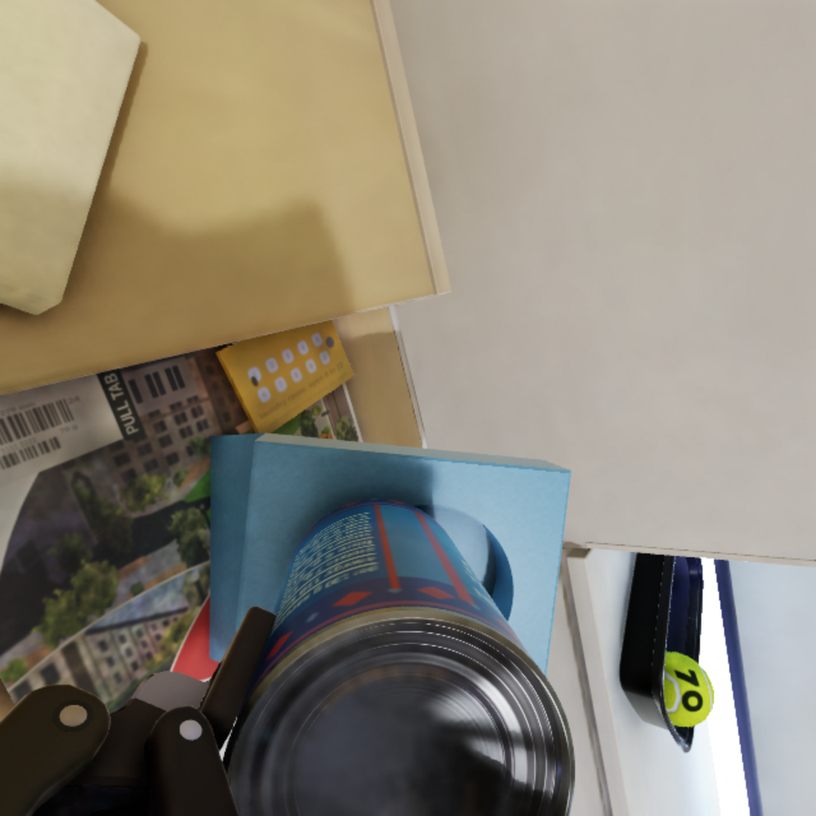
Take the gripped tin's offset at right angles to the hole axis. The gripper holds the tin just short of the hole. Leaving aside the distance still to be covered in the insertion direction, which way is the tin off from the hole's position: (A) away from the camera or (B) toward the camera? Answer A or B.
B
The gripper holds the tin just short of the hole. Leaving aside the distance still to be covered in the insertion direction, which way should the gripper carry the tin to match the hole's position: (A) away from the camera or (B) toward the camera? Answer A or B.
A
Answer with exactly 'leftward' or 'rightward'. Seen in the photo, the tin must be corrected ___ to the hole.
rightward
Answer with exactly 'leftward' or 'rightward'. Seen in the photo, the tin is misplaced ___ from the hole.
leftward
